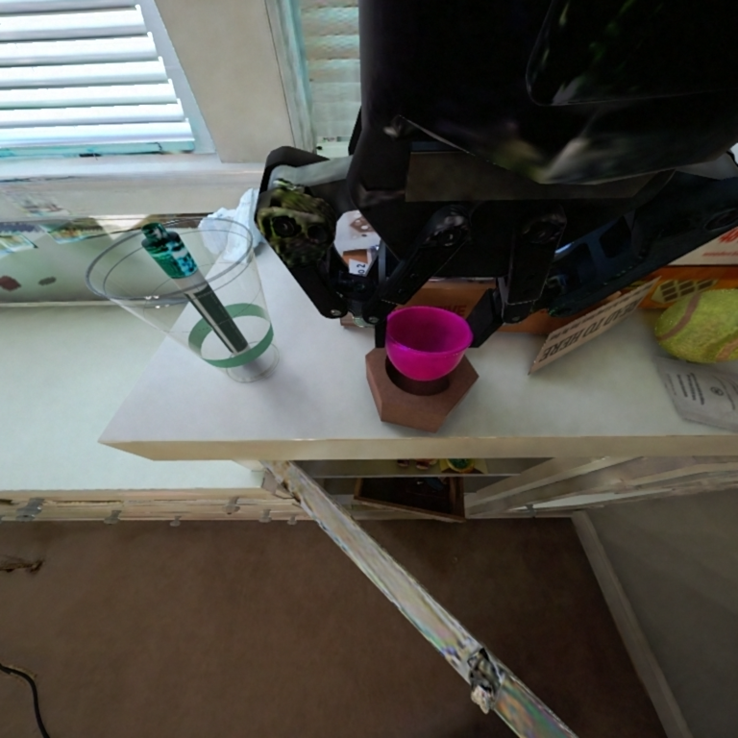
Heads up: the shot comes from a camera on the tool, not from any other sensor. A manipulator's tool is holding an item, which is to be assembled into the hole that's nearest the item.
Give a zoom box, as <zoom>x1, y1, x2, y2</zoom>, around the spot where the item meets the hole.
<zoom>350, 300, 480, 430</zoom>
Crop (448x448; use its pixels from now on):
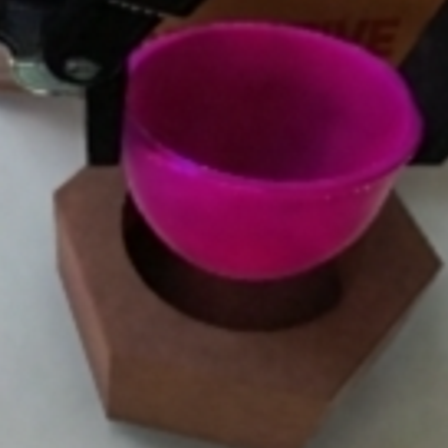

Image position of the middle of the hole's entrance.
[241, 225]

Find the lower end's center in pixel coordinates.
[240, 227]

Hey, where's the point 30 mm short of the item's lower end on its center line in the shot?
[261, 114]

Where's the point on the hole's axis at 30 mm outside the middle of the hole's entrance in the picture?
[264, 136]

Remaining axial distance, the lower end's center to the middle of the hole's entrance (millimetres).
3.5 mm

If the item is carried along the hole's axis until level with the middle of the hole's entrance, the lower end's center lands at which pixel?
[238, 236]

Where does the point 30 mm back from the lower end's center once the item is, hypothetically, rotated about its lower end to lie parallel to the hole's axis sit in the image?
[264, 136]

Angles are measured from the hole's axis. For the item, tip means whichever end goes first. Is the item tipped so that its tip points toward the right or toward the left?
Its tip points toward the right.

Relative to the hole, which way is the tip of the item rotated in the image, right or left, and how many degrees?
Right, 3 degrees

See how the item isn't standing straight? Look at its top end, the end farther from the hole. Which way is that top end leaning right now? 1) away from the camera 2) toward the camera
1

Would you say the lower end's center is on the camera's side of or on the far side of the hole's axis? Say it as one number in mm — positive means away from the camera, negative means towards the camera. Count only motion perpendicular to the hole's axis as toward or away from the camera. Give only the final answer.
-3.4

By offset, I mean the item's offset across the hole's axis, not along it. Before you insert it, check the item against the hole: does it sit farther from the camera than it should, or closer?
Closer
